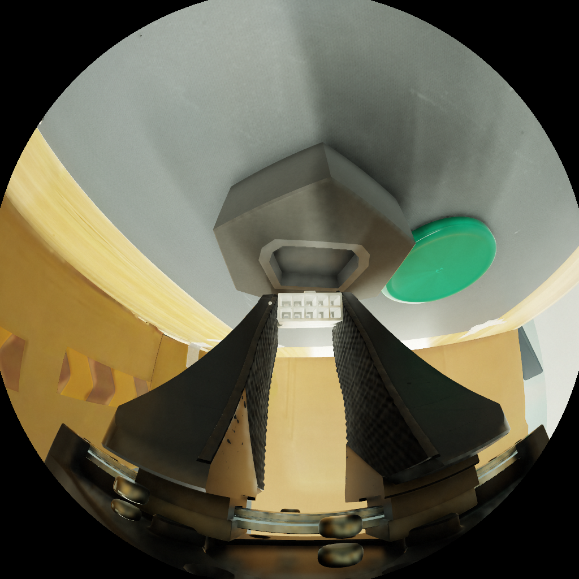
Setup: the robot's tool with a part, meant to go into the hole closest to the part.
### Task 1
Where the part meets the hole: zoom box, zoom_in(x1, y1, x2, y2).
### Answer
zoom_in(220, 210, 380, 370)
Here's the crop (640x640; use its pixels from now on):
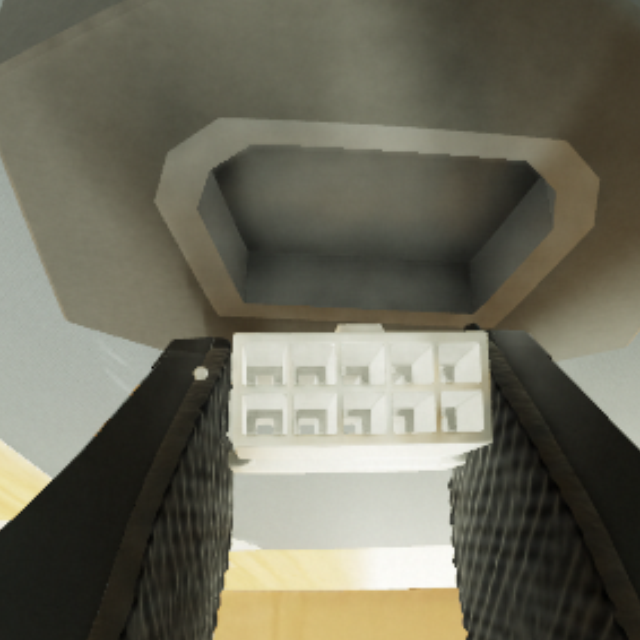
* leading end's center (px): [348, 347]
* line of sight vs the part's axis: 78°
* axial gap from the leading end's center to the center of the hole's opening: 8.8 mm
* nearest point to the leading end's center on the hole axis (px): [376, 318]
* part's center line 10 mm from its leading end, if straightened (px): [348, 441]
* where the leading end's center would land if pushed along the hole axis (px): [348, 272]
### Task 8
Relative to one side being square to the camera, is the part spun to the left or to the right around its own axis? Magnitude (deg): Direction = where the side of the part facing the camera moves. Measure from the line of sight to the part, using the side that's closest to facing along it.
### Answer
right, 6°
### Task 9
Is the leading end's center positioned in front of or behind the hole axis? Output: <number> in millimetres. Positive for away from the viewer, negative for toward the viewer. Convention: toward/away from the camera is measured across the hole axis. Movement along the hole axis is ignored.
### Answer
5.9
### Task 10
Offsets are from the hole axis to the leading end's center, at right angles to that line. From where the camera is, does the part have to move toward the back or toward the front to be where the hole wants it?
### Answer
front
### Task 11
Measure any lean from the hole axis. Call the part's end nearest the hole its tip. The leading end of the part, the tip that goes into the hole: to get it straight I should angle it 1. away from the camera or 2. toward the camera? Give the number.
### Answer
1
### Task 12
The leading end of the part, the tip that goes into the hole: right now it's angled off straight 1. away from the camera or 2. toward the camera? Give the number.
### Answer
2
